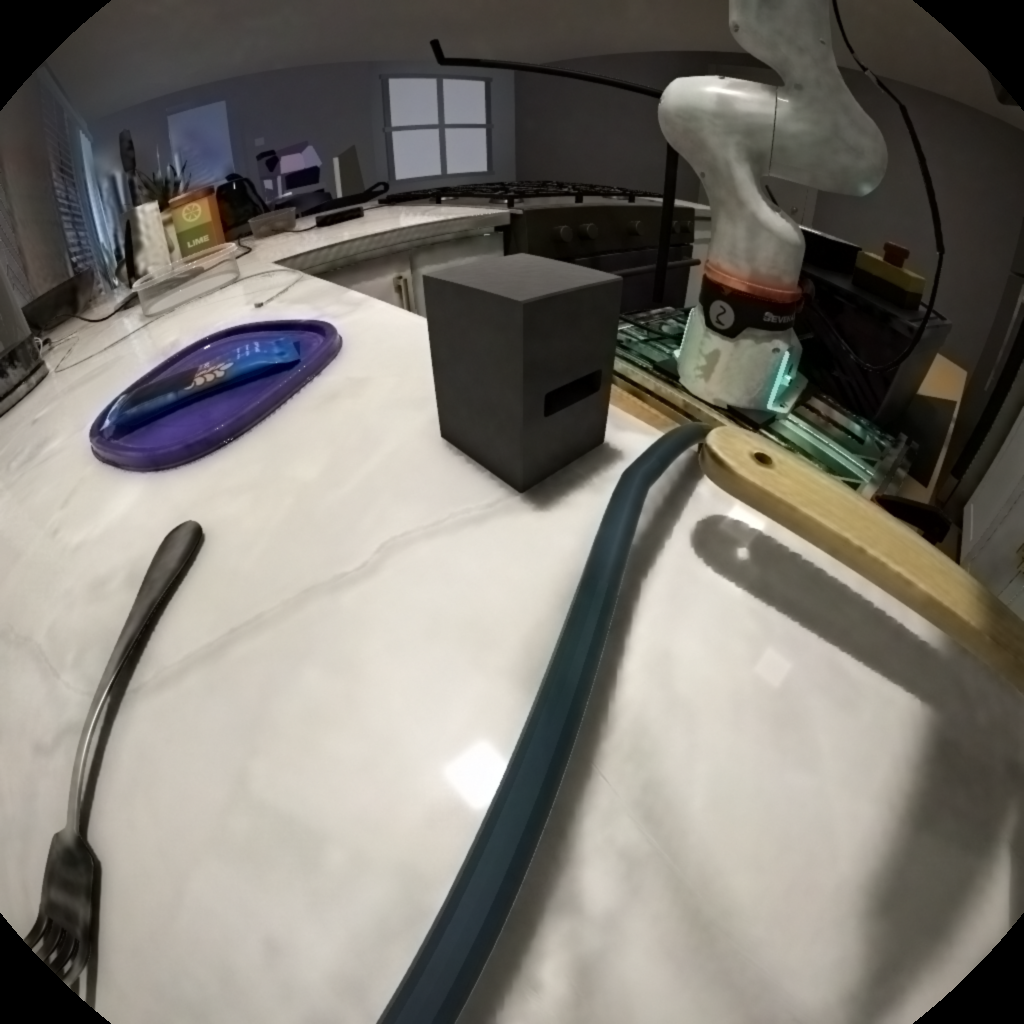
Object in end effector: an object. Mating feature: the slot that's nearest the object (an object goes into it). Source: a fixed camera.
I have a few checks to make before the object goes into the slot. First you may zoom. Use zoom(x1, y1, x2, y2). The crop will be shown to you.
zoom(330, 110, 930, 710)
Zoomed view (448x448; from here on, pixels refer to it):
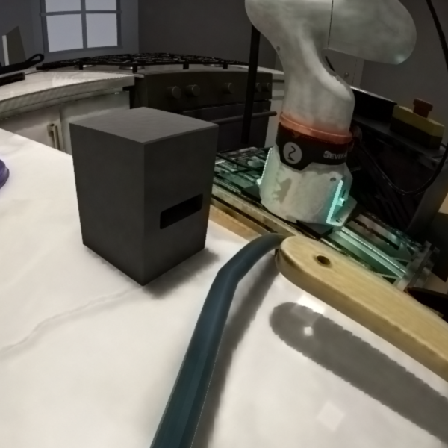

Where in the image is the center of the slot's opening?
(182, 210)

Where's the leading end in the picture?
(280, 247)

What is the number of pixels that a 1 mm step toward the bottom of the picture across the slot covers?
2.2

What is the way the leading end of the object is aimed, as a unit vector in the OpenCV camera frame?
[-0.72, -0.50, 0.48]

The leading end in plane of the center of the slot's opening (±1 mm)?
no

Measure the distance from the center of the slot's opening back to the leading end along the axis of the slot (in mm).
46 mm

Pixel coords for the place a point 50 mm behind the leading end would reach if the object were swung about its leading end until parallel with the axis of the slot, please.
(385, 310)

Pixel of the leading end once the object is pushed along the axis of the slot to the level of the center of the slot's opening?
(195, 203)

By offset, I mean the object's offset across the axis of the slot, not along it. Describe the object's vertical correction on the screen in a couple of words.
Move it down

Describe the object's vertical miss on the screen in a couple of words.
Too far up

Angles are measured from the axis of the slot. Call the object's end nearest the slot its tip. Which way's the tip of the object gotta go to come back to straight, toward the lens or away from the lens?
Away

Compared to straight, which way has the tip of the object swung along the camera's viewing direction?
Toward the camera

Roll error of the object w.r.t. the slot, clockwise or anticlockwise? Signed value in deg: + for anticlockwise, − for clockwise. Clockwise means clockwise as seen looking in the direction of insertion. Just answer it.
-3

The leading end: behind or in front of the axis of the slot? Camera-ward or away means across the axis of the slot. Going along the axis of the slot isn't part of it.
behind

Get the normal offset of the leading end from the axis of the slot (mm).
9 mm
